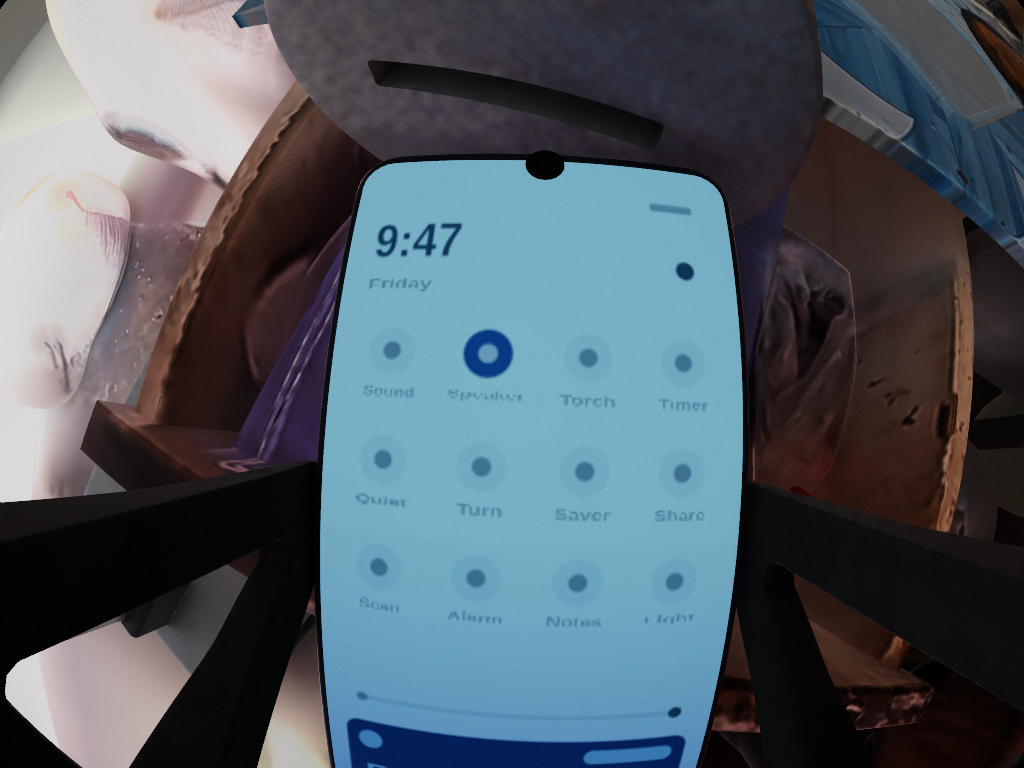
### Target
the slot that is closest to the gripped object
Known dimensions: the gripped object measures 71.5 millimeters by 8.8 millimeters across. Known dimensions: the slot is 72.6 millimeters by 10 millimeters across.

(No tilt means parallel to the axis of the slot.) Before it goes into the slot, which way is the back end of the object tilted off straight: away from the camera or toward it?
The back end is tilted 6.9° toward the camera.
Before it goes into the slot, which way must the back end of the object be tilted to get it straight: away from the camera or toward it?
The back end must be tilted 6.9° away from the camera.
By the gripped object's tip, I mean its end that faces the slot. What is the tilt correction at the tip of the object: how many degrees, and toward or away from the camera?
6.9° toward the camera
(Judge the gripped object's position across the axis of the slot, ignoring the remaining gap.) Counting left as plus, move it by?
14.3 mm
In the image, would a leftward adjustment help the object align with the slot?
Yes
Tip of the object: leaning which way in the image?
Left
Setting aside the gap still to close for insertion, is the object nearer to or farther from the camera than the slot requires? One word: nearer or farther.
nearer
